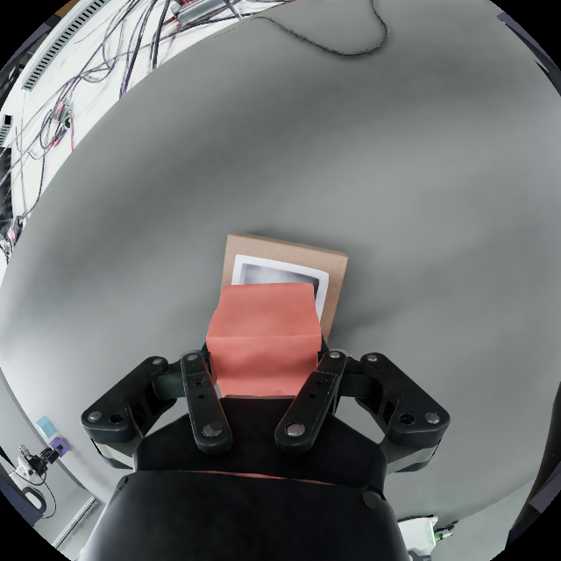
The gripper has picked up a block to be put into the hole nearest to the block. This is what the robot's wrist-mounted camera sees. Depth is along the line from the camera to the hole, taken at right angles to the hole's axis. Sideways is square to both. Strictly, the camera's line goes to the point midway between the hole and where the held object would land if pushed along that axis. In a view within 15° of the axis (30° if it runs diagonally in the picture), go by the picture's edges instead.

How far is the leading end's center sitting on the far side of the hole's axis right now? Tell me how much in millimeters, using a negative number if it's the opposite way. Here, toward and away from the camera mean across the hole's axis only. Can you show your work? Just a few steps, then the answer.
Leading end at (270, 318), hole at (274, 305)
Gap along the axis ≈ 20.5 mm
Pushed straight in, it lands at (275, 309)
Its miss has a component of 3.3 px away from the camera
Scale that way ≈ 1.11 px/mm
Offset = 3.3 / 1.11 = 3.0 mm
Answer: 3.0

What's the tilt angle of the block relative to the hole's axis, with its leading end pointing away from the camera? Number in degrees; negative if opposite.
-7

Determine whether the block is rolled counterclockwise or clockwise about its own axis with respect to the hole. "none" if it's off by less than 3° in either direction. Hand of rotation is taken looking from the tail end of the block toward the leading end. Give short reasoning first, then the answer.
Across its leading end, its midline runs from (227, 319) to (313, 317)
Matched to the hole, that would run from (227, 313) to (312, 323)
So it's rolled about 10° counterclockwise
Answer: Counterclockwise

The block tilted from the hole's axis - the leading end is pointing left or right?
Left

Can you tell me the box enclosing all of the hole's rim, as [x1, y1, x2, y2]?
[233, 261, 321, 346]

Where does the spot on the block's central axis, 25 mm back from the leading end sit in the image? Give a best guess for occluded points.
(269, 339)

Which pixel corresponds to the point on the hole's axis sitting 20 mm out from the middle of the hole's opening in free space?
(269, 313)

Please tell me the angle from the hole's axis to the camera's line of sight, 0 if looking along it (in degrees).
22°

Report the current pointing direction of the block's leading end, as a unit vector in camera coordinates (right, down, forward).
[-0.02, -0.44, 0.90]

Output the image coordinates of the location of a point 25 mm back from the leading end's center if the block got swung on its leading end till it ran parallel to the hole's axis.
(262, 332)

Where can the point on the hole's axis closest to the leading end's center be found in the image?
(269, 314)
